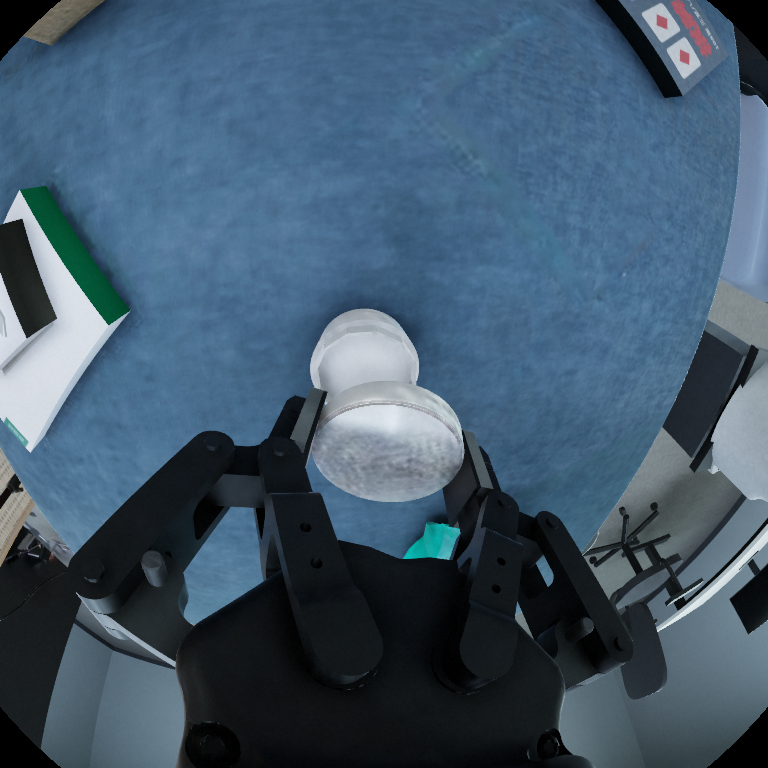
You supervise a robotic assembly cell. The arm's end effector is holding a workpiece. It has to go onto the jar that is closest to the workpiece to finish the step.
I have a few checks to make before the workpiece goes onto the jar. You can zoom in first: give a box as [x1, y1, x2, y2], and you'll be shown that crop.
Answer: [250, 290, 520, 560]
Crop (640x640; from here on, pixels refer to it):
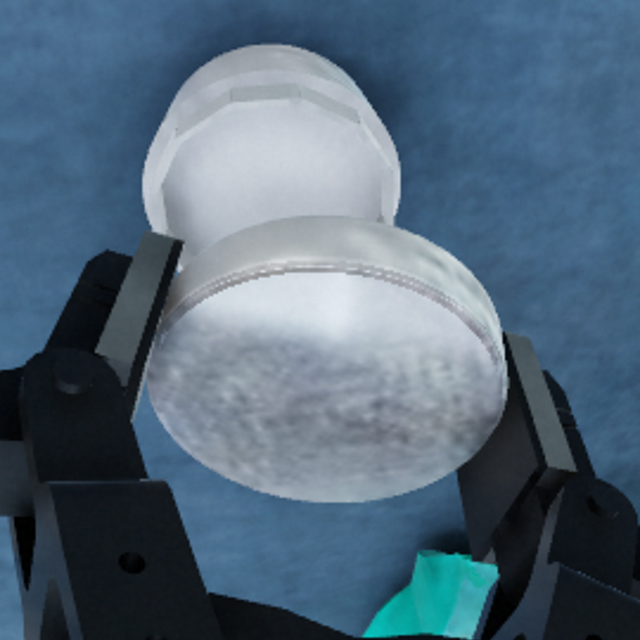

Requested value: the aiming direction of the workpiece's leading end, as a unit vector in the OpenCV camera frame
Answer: [0.06, -0.60, 0.80]

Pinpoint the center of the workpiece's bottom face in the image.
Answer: (328, 350)

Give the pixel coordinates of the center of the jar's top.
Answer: (274, 212)

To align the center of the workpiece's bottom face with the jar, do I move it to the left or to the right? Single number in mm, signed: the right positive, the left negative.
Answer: -7.1

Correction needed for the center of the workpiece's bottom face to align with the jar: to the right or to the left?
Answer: Left

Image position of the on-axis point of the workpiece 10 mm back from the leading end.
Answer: (325, 396)

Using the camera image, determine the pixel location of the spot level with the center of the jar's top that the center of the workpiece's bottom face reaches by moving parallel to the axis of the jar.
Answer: (311, 227)

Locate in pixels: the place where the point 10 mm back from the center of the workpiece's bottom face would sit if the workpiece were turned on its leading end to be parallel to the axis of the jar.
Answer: (334, 391)

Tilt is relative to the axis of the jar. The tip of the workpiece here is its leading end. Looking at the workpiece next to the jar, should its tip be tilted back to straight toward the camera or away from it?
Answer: Its tip should be tilted back away from the camera.

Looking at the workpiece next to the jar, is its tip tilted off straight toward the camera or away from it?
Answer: Its tip is tilted off toward the camera.

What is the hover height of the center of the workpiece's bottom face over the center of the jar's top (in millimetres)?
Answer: 39.0

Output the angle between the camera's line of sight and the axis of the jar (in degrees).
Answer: 30.1

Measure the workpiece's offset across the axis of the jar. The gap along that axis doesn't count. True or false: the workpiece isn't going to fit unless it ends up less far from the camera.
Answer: True

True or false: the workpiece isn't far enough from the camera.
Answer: False

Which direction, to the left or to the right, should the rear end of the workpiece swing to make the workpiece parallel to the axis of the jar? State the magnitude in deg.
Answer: 8.4° right

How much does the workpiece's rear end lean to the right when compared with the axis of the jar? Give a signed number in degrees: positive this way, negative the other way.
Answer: -8.4
